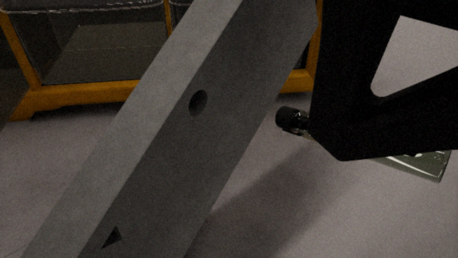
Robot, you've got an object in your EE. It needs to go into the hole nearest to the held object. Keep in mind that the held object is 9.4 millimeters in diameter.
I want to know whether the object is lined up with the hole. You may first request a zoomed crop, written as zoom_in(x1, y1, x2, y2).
zoom_in(190, 40, 350, 200)
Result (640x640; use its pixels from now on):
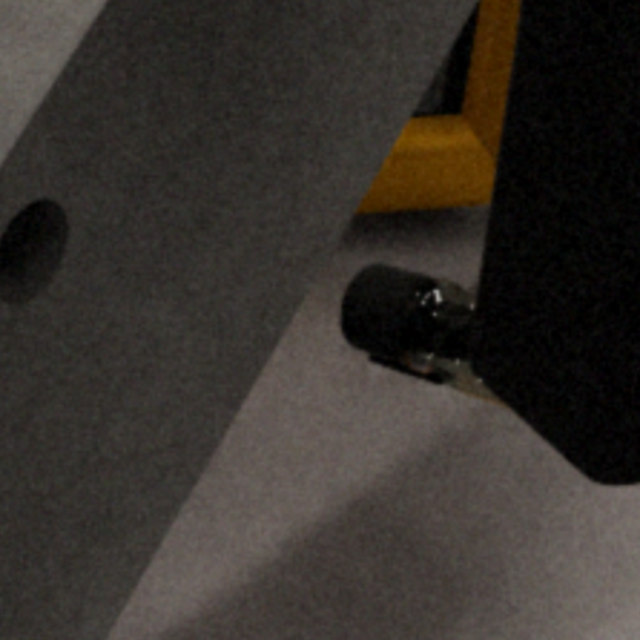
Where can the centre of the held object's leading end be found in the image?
(360, 303)
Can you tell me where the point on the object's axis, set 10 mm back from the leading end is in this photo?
(462, 334)
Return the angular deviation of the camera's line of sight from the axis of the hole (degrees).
55
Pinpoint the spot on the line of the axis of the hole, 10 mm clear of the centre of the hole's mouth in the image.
(110, 289)
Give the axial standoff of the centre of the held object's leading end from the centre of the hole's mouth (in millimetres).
31.9
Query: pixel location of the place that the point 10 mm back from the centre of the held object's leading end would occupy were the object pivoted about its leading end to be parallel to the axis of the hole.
(463, 346)
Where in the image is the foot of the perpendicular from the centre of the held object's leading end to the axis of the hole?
(308, 381)
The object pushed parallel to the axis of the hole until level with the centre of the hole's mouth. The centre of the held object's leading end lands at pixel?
(83, 186)
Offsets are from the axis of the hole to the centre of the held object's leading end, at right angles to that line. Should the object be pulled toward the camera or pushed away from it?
pulled
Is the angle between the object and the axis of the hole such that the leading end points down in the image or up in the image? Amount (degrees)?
5° down
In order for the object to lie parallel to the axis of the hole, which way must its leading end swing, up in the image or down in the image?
up
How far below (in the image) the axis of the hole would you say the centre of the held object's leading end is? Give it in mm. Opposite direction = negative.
-8.1
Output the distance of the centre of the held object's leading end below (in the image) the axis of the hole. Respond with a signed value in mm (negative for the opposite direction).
-8.1
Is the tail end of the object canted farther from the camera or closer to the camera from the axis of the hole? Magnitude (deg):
8° closer
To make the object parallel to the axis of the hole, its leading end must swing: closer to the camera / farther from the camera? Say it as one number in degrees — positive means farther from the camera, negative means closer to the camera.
-8
